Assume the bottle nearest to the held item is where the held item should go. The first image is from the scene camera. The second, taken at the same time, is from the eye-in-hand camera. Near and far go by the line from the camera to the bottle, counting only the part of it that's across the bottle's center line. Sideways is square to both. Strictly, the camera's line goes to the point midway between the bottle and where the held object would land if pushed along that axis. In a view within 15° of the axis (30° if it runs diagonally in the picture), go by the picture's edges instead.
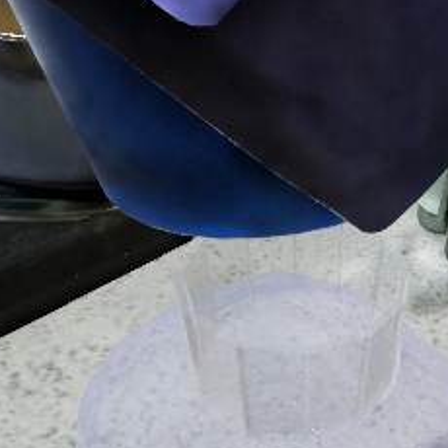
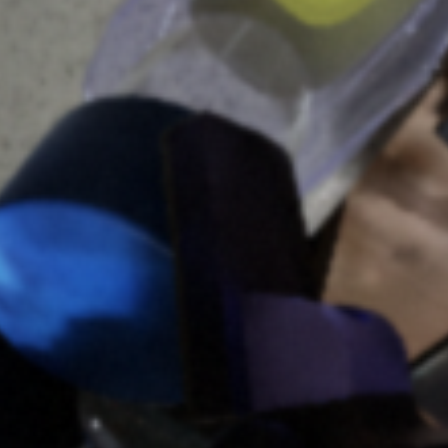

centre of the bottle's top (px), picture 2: (196, 140)
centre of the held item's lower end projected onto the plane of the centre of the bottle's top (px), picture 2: (192, 151)
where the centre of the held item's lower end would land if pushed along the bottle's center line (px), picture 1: (288, 263)
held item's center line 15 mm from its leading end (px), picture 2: (124, 262)
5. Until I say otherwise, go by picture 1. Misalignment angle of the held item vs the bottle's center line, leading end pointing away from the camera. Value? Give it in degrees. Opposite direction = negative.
-3
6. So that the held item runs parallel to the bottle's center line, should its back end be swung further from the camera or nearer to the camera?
nearer
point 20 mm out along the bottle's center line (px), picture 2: (160, 191)
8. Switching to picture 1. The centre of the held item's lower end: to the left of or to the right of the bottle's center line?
left
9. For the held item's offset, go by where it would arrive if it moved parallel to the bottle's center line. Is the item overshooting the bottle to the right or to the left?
left
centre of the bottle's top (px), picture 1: (301, 268)
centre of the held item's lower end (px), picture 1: (286, 158)
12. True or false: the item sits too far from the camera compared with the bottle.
True
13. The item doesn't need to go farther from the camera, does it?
No, it doesn't.
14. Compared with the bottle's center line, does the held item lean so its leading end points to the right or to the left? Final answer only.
right
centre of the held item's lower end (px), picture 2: (158, 200)
